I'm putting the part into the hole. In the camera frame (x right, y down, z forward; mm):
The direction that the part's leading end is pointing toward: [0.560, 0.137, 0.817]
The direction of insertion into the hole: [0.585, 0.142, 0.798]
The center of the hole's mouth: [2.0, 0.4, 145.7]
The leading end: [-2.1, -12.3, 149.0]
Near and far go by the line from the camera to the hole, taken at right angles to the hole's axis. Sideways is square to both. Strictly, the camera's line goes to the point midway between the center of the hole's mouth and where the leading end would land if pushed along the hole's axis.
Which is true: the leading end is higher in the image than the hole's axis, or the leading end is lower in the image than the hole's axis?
higher

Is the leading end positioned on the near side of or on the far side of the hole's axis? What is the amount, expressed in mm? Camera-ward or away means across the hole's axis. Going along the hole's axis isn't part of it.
far side, 8.2 mm

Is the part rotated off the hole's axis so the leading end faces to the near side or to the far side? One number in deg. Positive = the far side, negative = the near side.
2
